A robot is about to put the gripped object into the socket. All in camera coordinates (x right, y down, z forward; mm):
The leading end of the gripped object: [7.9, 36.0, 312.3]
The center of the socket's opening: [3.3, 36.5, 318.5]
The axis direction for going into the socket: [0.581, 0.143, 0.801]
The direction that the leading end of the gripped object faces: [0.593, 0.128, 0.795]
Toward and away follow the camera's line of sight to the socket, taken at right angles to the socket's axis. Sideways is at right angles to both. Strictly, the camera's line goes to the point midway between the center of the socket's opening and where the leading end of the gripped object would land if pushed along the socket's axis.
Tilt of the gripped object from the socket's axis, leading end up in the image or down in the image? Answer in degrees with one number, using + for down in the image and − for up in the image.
-1
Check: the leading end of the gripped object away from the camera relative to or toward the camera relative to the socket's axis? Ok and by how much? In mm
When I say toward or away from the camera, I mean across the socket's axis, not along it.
Toward, 7 mm
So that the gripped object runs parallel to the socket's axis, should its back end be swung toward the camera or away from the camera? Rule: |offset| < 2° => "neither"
neither
